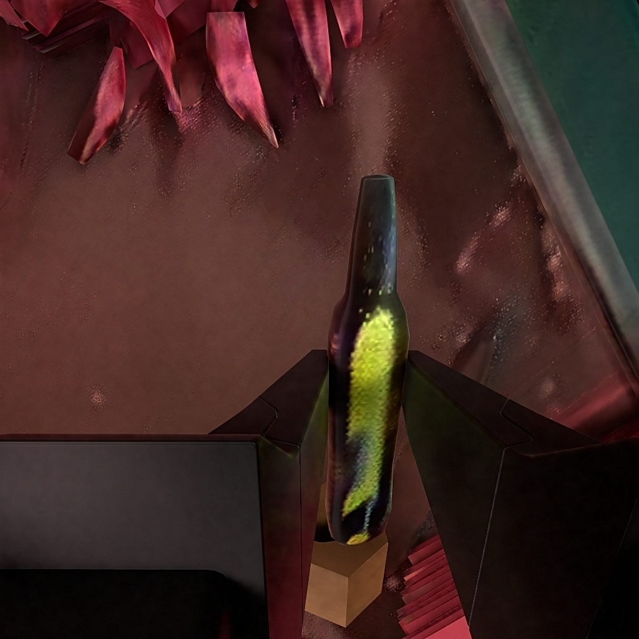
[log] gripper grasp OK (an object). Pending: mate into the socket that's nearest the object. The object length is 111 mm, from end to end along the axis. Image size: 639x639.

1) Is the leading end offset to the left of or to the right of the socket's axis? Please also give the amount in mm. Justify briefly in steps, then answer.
Leading end at [356, 537], socket at [337, 524]
Gap along the axis ≈ 16.8 mm
Pushed straight in, it lands at [354, 564]
Its miss has a component of 18.9 px to the right
Scale that way ≈ 2.85 px/mm
Offset = 18.9 / 2.85 = 6.6 mm
Answer: Right, 6.6 mm

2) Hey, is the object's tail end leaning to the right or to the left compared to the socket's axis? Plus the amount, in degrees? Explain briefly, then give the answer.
Leading end at [356, 537]
50 mm back along its center line: [363, 418]
If it were straight, that would be at [363, 428]
The difference has a component of 0.3 px to the right
At about 3.93 px/mm, that's 0.3 / 3.93 = 0.1 mm
Its tail end leans asin(0.1 / 50) = 0° that way
Answer: 0°

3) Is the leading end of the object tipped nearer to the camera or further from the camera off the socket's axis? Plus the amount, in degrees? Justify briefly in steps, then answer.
If it were straight, the object would be seen about 30° from end-on
It's seen about 34° from end-on
Its tail end leans 34 - 30 = 4° further from the camera, so its leading end points nearer to the camera
Answer: Nearer, 4°

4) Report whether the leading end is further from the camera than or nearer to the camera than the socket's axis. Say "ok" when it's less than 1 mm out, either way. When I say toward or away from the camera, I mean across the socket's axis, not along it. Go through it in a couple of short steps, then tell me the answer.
Leading end at [356, 537], socket at [337, 524]
Gap along the axis ≈ 16.8 mm
Pushed straight in, it lands at [354, 564]
Its miss has a component of 38.9 px nearer to the camera
Scale that way ≈ 2.79 px/mm
Offset = 38.9 / 2.79 = 13.9 mm
Answer: Nearer

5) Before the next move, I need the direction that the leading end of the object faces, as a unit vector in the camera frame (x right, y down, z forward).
[0.00, 0.87, 0.50]

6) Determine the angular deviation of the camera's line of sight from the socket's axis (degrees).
31°
